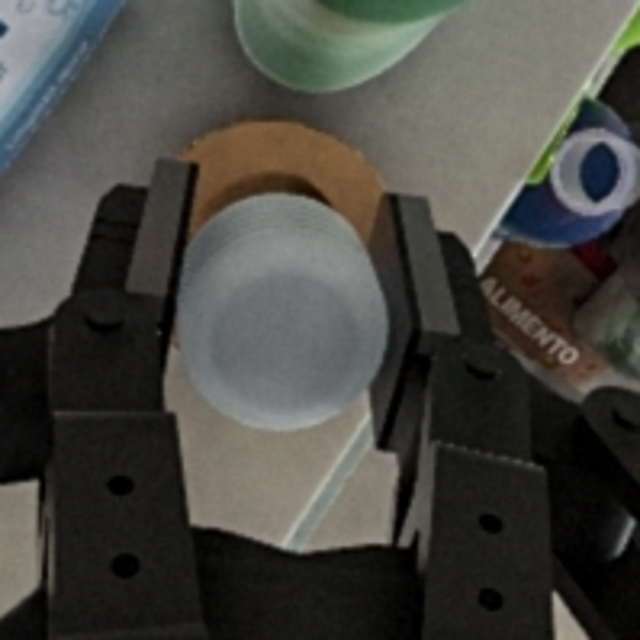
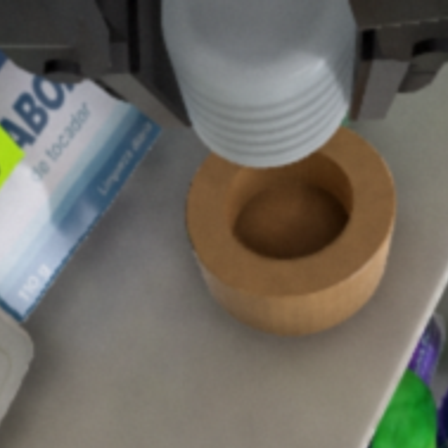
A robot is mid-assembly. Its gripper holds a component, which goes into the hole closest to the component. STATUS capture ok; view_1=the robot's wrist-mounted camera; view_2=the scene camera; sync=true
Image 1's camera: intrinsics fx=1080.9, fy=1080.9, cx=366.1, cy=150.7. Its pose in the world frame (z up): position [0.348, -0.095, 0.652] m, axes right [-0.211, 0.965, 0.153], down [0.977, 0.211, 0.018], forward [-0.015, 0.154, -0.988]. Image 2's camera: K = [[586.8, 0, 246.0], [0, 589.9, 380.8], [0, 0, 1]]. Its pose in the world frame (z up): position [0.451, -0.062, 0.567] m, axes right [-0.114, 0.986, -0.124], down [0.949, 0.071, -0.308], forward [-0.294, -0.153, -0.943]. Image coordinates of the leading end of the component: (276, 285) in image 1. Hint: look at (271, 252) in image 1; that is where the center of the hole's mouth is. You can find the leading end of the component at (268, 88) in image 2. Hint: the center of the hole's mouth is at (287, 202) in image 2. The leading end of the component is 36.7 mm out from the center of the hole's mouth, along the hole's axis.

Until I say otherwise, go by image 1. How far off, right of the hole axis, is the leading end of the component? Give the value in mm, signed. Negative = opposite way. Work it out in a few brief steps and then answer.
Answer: Leading end at (276, 285), hole at (271, 252)
Gap along the axis ≈ 36.7 mm
Pushed straight in, it lands at (262, 258)
Its miss has a component of 8.5 px left
Scale that way ≈ 5.24 px/mm
Offset = 8.5 / 5.24 = 1.6 mm
Answer: -1.6
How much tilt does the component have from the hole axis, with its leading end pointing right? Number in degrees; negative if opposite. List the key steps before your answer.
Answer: Leading end at (276, 285)
20 mm back along its center line: (282, 333)
If it were straight, that would be at (286, 305)
The difference has a component of 3.6 px left
At about 7.16 px/mm, that's 3.6 / 7.16 = 0.5 mm
Its rear end leans asin(0.5 / 20) = 1° that way, so its leading end points right
Answer: 1
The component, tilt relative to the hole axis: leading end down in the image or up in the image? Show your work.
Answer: Leading end at (276, 285)
20 mm back along its center line: (282, 333)
If it were straight, that would be at (286, 305)
The difference has a component of 28.6 px down in the image
At about 7.14 px/mm, that's 28.6 / 7.14 = 4.0 mm
Its rear end leans asin(4.0 / 20) = 12° that way, so its leading end points up in the image
Answer: up
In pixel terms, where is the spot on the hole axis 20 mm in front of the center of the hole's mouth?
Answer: (278, 265)
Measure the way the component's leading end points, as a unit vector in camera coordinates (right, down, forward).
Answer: [-0.13, -0.22, 0.97]
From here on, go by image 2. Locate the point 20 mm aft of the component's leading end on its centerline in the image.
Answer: (255, 6)
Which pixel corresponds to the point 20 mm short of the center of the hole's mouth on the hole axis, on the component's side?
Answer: (282, 144)
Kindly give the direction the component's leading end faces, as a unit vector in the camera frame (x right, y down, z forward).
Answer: [0.13, 0.11, 0.99]
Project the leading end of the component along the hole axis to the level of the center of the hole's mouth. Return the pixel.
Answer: (281, 207)
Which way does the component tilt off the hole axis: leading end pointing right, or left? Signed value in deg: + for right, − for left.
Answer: 1
